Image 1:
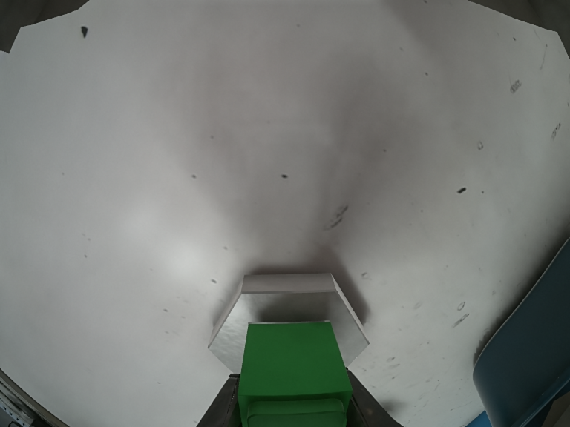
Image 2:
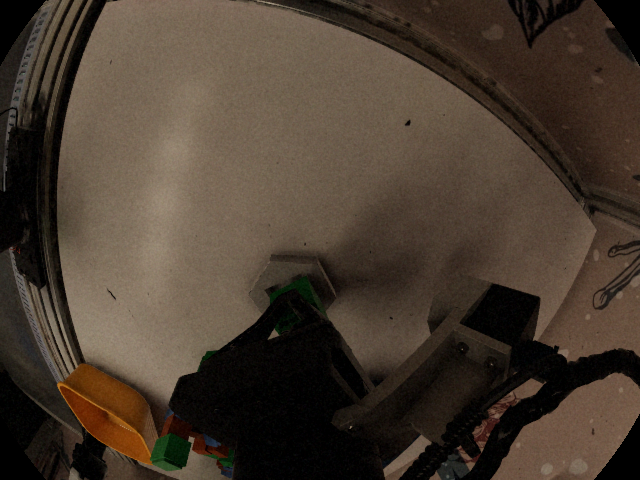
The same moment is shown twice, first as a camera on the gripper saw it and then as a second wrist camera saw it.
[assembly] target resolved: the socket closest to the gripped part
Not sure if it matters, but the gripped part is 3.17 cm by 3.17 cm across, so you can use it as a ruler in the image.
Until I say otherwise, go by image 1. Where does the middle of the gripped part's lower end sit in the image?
(289, 354)
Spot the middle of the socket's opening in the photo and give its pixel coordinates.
(289, 350)
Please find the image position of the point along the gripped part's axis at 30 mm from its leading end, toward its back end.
(293, 409)
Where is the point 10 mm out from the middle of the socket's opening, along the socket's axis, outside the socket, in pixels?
(289, 366)
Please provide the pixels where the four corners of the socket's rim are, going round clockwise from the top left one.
(247, 322), (329, 320), (324, 372), (253, 374)
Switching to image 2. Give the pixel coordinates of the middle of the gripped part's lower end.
(297, 300)
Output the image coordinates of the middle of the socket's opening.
(292, 297)
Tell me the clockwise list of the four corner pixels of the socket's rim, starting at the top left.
(264, 289), (300, 273), (319, 304), (284, 318)
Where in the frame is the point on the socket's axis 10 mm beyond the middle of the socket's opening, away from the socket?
(291, 304)
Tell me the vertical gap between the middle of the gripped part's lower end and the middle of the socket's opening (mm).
7.4 mm
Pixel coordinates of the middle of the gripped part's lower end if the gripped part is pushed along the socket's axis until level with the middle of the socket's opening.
(297, 295)
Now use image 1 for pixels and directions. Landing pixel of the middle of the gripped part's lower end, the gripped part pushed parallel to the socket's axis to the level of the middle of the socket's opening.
(289, 342)
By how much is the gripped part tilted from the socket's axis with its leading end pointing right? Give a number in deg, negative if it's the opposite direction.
-1
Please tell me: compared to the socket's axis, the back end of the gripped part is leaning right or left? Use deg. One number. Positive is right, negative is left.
1
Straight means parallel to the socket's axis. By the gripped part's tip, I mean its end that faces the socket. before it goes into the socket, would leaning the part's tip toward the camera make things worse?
no
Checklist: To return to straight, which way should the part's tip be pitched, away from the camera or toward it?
The tip should be pitched 7° toward the camera.
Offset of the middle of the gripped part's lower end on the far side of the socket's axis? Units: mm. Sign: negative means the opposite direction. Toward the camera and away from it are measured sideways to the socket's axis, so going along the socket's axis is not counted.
-4.6
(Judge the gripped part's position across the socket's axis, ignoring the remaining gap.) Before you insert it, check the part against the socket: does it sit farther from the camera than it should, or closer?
Closer
